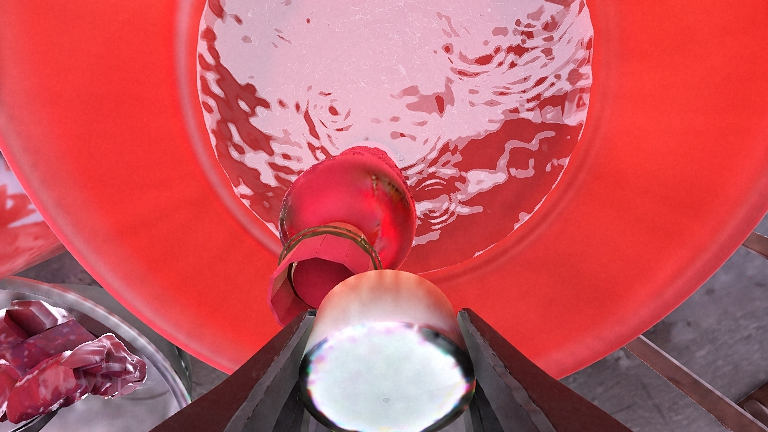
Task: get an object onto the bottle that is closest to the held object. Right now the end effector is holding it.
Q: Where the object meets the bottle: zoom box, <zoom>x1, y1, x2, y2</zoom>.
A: <zoom>230, 82, 580, 432</zoom>
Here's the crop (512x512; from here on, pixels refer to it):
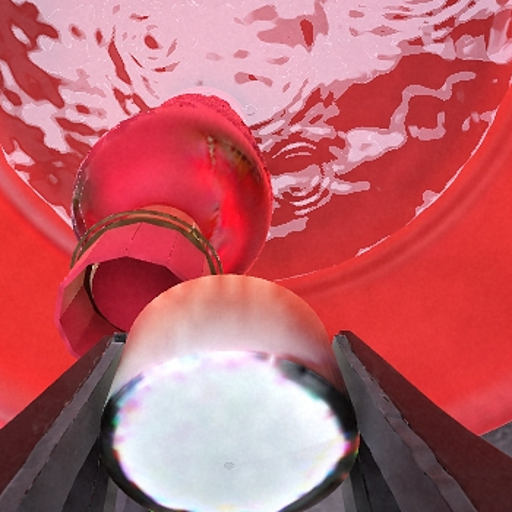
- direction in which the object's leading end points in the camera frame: [0.00, -0.40, 0.92]
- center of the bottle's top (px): [131, 322]
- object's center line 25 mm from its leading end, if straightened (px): [223, 459]
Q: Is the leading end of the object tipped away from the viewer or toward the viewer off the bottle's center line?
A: toward
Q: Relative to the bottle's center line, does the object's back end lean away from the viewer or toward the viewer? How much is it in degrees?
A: away, 4°
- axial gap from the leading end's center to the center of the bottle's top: 12.5 mm
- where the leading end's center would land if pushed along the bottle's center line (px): [229, 323]
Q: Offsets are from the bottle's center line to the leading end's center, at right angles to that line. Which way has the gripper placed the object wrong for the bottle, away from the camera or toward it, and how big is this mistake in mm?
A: Toward the camera, 5.6 mm.
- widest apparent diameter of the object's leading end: 203 px
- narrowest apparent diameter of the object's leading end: 155 px
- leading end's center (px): [227, 357]
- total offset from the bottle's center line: 24.8 mm
